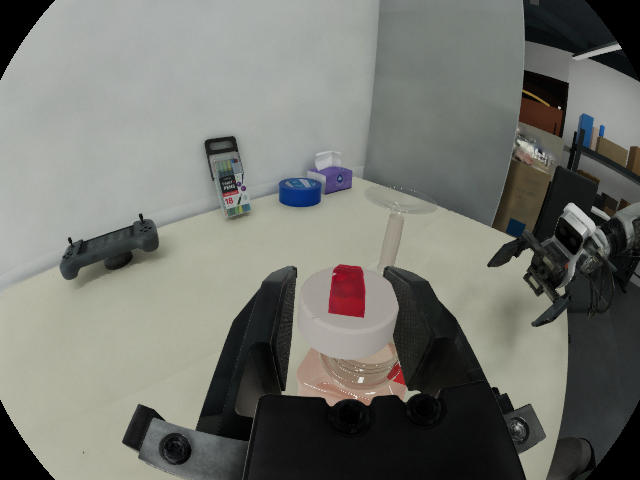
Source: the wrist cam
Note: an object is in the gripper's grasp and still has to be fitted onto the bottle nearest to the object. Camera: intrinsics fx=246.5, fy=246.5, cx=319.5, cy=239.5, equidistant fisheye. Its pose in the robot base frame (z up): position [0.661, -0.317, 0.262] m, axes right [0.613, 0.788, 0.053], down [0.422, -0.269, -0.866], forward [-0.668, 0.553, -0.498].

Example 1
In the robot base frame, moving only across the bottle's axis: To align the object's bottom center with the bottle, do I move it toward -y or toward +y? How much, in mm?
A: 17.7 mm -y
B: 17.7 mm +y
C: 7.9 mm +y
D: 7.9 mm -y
C
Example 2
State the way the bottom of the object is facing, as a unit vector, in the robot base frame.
[0.03, 0.01, -1.00]
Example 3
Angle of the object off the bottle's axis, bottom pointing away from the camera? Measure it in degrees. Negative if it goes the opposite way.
-1
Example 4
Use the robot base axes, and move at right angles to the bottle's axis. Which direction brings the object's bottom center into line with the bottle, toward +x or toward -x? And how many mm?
+x, 7.0 mm
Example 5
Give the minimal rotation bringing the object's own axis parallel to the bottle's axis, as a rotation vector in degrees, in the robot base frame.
[-1, 2, 0]
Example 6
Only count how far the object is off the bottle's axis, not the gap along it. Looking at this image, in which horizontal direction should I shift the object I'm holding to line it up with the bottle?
To the right.
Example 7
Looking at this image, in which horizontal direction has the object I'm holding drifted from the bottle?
To the left.
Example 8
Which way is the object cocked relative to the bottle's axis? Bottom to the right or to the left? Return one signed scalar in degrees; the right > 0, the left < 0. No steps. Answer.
2
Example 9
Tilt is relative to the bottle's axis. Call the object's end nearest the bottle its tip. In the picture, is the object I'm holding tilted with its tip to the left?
No
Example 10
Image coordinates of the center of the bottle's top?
(368, 332)
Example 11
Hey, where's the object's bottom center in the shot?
(346, 319)
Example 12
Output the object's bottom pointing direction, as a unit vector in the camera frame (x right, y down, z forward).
[-0.03, 0.88, 0.48]
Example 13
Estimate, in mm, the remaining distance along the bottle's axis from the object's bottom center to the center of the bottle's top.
7.7 mm
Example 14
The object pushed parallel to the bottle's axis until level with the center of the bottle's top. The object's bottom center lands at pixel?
(344, 331)
